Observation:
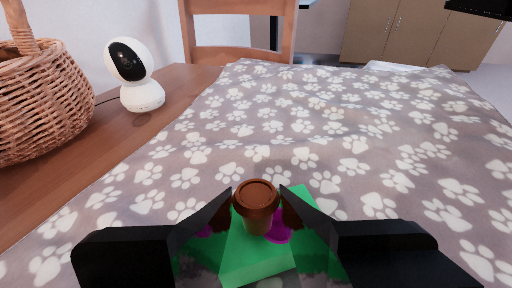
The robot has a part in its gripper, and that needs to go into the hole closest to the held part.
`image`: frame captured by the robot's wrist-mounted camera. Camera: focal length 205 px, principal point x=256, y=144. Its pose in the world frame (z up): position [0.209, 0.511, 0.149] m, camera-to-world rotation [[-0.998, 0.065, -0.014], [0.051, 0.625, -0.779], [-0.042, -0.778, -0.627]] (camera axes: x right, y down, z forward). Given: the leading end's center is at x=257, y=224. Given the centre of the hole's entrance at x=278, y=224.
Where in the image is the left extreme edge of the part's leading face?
x=243, y=224
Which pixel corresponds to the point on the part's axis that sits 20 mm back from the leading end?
x=256, y=205
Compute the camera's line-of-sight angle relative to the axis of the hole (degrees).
29.9
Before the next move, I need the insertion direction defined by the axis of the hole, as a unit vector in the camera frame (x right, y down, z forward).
[0.04, 0.78, 0.63]
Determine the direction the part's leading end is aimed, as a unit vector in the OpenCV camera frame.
[0.05, 0.84, 0.55]
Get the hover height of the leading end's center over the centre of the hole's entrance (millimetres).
2.5
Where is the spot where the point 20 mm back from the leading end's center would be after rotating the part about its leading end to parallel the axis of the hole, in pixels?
x=256, y=207
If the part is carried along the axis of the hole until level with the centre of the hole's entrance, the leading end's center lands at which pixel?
x=258, y=226
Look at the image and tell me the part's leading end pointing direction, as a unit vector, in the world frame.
[0.00, 0.10, -1.00]
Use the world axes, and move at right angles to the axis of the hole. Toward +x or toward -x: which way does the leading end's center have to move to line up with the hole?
-x
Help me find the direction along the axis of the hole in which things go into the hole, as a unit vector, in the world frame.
[0.00, 0.00, -1.00]
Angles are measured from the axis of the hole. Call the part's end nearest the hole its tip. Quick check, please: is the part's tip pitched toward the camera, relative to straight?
Yes
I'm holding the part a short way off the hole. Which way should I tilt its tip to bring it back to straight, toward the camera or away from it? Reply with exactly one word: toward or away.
away
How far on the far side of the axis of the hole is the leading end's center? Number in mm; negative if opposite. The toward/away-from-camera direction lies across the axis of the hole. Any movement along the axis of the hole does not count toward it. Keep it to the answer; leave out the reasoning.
-1.8
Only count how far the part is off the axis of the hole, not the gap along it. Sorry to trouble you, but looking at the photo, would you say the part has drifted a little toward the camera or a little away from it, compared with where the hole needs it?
toward
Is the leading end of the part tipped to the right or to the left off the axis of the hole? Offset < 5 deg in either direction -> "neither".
neither
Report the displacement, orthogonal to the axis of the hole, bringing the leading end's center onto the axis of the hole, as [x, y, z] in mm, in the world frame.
[-15.1, -0.4, 0.0]
